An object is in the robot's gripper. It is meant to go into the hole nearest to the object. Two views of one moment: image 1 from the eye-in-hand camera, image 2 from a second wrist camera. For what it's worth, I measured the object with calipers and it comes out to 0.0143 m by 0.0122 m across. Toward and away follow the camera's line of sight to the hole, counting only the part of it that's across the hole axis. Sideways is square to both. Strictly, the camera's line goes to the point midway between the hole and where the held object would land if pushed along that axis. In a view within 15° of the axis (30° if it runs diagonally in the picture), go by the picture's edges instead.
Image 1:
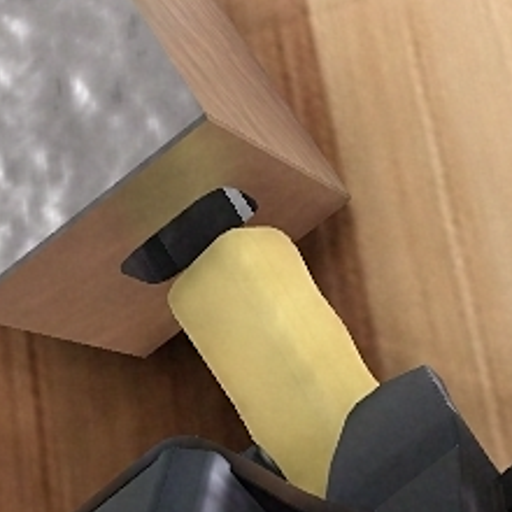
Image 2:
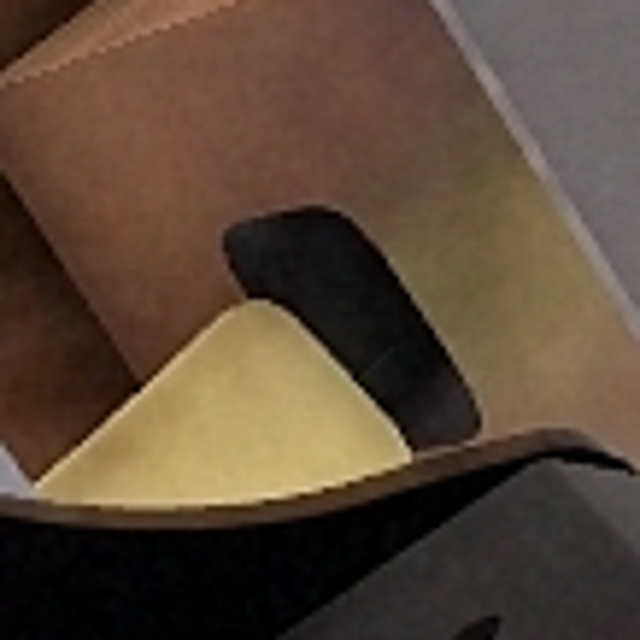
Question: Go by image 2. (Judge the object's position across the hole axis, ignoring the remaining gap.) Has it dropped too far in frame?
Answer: Yes

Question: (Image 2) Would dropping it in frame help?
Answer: No

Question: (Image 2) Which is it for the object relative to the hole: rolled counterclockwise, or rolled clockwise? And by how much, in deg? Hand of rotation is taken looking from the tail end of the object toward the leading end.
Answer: Counterclockwise, 20°

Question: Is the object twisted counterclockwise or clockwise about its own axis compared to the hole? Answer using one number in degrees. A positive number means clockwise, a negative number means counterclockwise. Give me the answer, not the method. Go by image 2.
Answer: -20
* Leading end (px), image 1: (217, 254)
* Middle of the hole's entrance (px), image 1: (189, 236)
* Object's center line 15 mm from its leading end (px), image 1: (287, 362)
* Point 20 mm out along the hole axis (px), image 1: (278, 380)
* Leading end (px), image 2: (320, 394)
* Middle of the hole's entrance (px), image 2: (350, 332)
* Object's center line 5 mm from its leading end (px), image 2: (262, 446)
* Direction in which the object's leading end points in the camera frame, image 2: [0.67, -0.56, 0.48]
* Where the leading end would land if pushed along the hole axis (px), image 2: (363, 356)
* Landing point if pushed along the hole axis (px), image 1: (201, 228)

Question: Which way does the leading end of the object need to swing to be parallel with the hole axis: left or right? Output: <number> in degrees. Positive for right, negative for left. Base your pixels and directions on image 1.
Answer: +1
